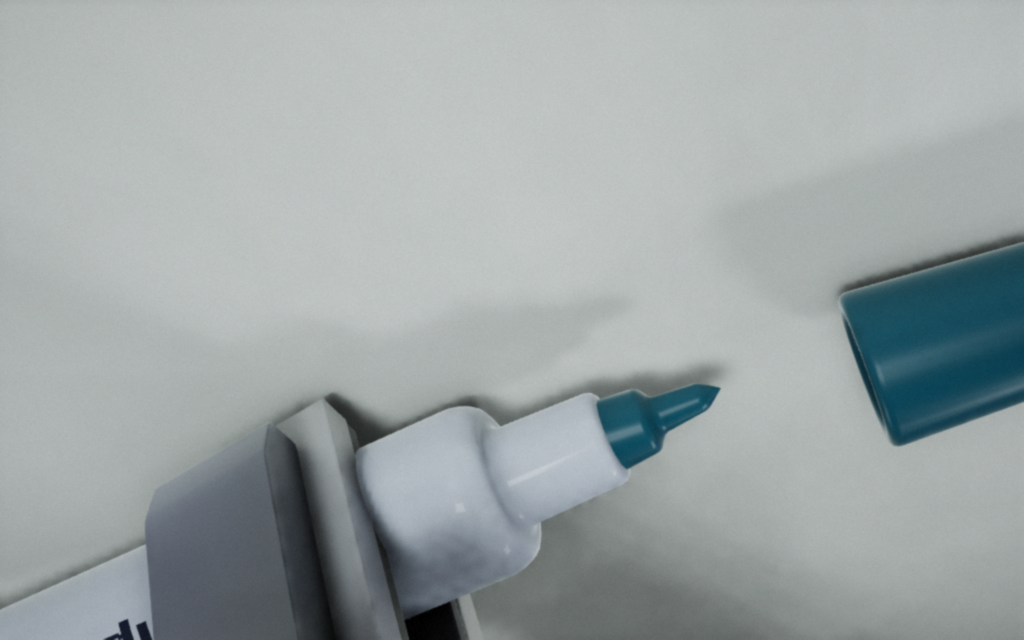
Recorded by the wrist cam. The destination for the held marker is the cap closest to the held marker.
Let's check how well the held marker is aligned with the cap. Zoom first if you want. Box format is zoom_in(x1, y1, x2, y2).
zoom_in(410, 10, 1020, 620)
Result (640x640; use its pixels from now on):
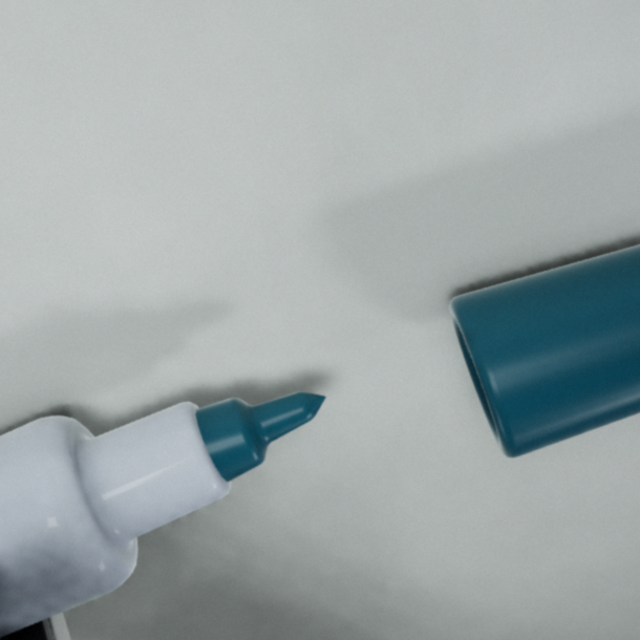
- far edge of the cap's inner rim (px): (472, 379)
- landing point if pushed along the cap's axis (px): (466, 351)
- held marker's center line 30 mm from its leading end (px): (51, 514)
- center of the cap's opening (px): (475, 379)

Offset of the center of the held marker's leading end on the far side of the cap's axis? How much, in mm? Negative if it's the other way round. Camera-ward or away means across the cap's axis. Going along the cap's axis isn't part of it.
-2
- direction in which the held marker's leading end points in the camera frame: [0.89, -0.41, -0.21]
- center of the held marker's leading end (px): (326, 396)

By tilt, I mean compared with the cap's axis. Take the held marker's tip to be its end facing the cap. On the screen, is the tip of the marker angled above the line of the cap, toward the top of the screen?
Yes

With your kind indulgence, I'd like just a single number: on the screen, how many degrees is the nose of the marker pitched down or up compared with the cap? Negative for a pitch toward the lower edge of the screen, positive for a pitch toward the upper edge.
+5.2°
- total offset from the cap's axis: 3 mm
